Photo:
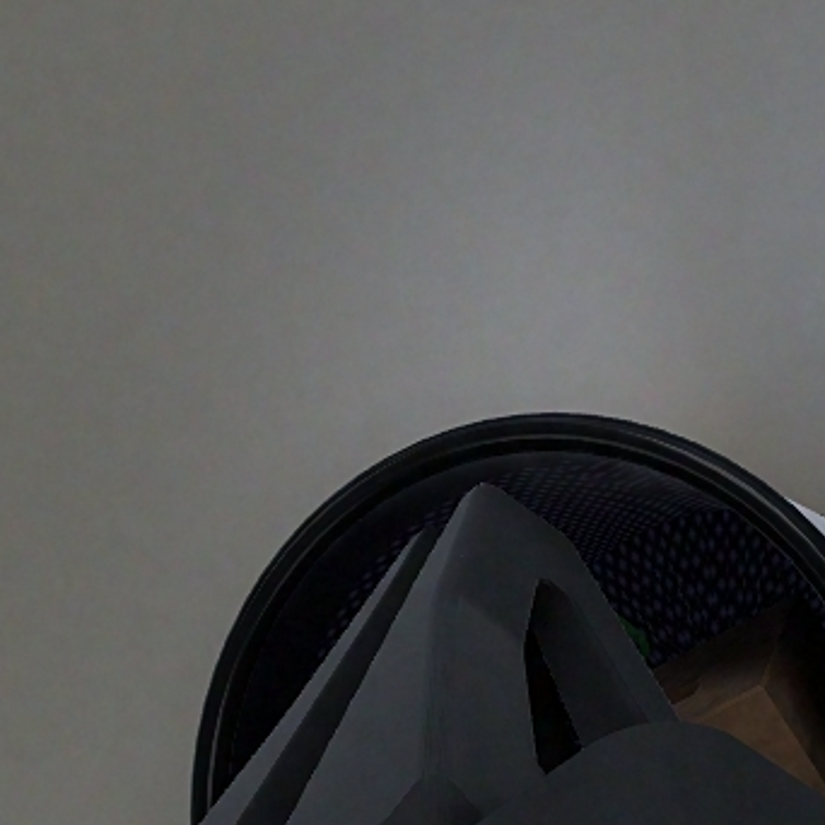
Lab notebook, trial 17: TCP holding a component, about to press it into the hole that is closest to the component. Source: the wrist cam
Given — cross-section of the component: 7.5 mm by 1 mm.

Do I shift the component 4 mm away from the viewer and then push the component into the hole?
No. Swing the component's tail end 16° to the right and 18° away from the viewer, pivoting on its leading end. Roll it 11° anticlockwise, as seen from its tail end. Then make that move, and guide it straight in.

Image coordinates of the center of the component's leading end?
(639, 664)

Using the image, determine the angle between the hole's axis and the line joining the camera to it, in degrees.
76°

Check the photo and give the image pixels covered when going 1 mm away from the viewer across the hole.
1.9

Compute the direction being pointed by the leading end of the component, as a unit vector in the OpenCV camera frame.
[0.70, 0.63, 0.34]

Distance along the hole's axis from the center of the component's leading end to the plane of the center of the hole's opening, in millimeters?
7 mm

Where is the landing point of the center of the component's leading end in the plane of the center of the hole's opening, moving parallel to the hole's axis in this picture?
(668, 709)

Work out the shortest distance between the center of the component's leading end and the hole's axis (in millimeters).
4 mm
